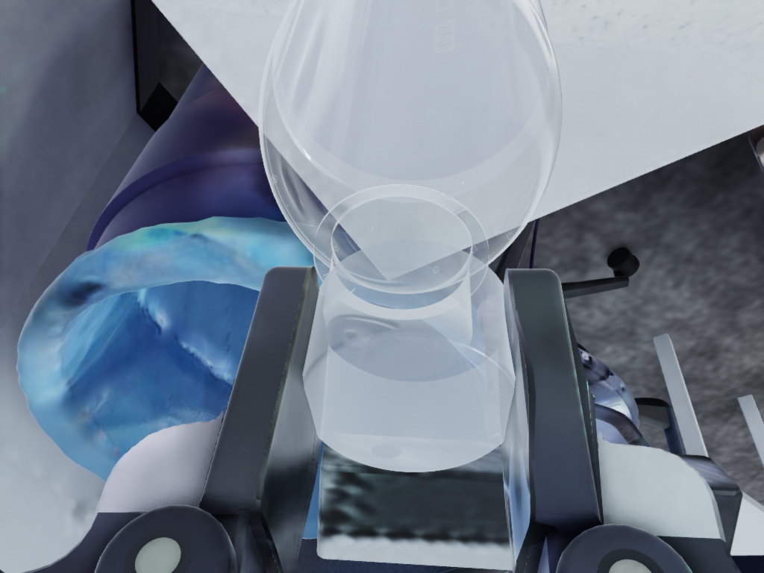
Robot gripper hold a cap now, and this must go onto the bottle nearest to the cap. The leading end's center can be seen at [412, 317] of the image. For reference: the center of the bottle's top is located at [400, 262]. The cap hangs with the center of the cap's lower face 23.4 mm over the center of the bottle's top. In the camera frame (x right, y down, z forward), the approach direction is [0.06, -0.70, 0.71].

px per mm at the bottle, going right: 5.3
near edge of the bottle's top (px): [403, 190]
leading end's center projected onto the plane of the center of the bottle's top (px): [416, 220]
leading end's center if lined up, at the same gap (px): [394, 359]

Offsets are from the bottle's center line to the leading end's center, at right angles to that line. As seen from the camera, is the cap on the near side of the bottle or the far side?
near

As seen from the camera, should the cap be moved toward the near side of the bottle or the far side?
far
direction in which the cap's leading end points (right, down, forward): [0.06, -0.66, 0.75]
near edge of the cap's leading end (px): [417, 240]
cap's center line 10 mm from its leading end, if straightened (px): [410, 370]

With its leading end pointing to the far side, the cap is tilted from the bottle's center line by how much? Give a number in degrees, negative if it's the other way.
3

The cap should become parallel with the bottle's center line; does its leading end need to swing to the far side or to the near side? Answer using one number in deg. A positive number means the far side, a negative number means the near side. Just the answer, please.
-3

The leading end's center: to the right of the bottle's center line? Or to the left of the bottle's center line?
right

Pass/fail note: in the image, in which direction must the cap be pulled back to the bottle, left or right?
Left
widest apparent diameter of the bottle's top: 176 px
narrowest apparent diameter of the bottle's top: 130 px
